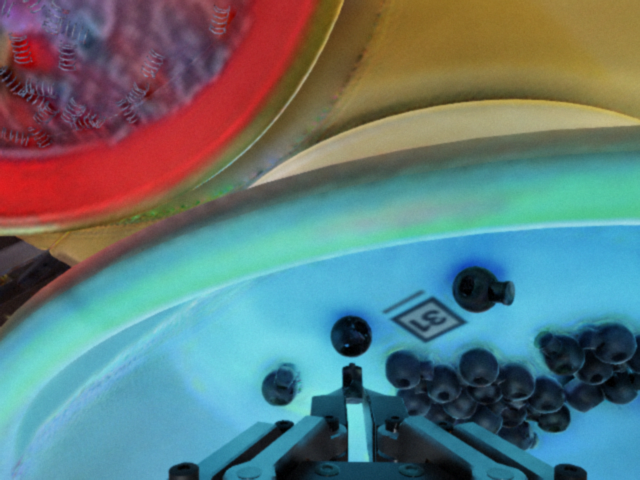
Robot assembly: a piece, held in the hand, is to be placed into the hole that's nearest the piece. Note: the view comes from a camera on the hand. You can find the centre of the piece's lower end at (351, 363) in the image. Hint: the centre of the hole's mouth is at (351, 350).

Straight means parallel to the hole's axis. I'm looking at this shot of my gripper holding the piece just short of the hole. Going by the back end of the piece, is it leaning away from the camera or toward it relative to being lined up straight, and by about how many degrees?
Away from the camera, 12°
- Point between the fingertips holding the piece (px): (352, 391)
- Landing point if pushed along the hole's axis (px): (351, 347)
